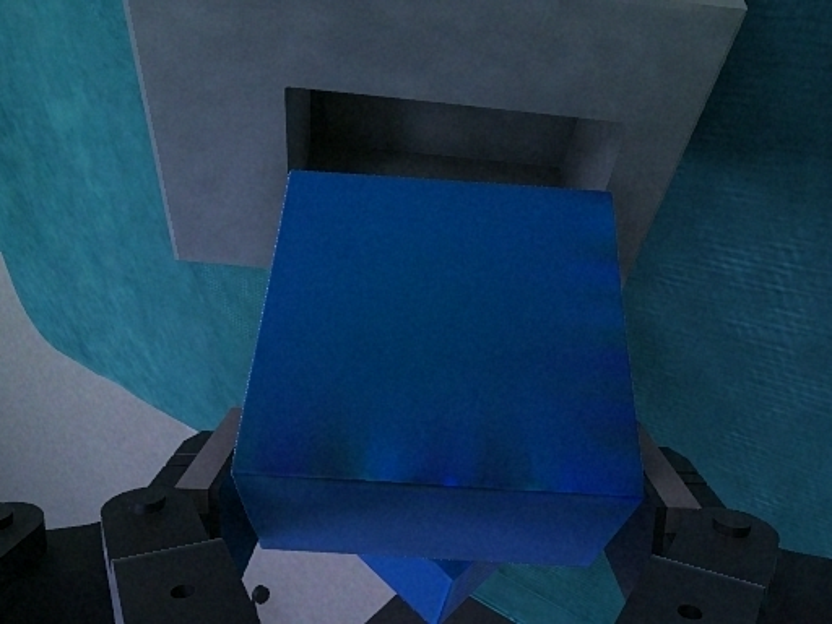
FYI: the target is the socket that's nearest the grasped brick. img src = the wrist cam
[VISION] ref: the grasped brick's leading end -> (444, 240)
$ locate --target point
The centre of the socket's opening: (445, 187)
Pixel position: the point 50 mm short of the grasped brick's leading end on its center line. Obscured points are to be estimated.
(438, 458)
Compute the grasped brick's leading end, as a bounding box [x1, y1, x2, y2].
[289, 167, 614, 300]
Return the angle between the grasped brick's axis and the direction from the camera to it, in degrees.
51 degrees
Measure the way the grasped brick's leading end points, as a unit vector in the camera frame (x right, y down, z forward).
[0.04, -0.83, 0.55]
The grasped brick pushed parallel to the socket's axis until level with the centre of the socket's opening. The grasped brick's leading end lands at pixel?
(445, 208)
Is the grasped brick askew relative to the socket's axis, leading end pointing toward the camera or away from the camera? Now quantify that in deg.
Toward, 6 degrees
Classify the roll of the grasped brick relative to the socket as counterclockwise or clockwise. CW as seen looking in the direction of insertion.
Counterclockwise
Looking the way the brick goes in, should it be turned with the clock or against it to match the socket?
With it
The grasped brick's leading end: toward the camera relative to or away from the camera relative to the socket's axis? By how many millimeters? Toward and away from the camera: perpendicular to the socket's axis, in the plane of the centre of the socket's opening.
Away, 6.1 mm
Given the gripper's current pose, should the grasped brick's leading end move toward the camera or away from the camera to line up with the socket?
Toward
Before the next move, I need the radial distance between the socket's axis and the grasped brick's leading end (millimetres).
6.1 mm
